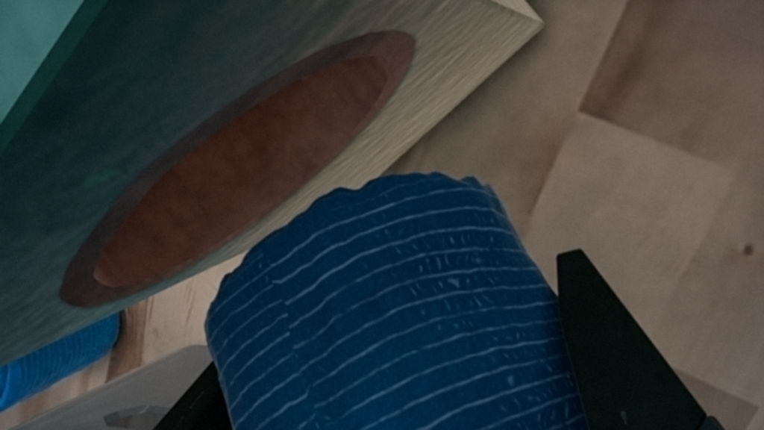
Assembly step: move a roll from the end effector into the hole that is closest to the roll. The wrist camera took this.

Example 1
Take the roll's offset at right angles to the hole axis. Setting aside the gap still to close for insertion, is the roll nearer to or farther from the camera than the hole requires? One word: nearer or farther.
farther
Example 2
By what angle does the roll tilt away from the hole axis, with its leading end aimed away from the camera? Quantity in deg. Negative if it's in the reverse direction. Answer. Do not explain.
17
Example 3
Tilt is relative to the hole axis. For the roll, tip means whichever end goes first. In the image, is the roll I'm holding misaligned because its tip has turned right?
Yes
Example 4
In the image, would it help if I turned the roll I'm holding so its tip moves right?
No
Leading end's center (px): (351, 249)
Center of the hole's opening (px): (253, 177)
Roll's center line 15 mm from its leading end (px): (387, 337)
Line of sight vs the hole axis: 76 degrees
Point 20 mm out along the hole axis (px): (332, 277)
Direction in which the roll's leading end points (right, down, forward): [-0.37, -0.85, 0.38]
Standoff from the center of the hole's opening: 18.5 mm
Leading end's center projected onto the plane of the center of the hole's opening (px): (279, 159)
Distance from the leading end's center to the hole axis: 5.2 mm
